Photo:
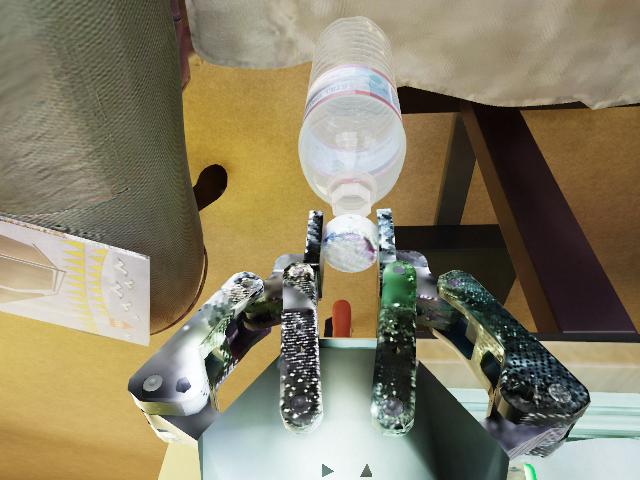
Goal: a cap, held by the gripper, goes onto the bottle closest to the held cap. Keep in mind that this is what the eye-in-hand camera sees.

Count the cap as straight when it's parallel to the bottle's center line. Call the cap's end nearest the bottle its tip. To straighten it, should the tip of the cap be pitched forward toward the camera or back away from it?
The tip should be pitched forward toward the camera.
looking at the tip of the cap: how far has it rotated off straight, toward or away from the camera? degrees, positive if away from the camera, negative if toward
+10°
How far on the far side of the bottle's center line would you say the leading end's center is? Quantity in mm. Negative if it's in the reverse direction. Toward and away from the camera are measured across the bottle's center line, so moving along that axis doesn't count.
-6.0
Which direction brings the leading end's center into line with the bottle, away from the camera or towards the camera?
Away
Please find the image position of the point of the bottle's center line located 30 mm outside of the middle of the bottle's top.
[351, 250]
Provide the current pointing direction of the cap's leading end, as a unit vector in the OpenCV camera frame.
[0.07, -0.60, 0.79]
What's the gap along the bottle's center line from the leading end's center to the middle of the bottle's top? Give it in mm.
27.4 mm
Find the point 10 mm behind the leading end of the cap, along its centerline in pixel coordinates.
[350, 251]
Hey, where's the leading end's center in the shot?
[350, 237]
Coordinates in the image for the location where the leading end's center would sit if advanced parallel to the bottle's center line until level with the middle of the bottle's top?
[351, 199]
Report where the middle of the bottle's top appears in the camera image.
[351, 207]
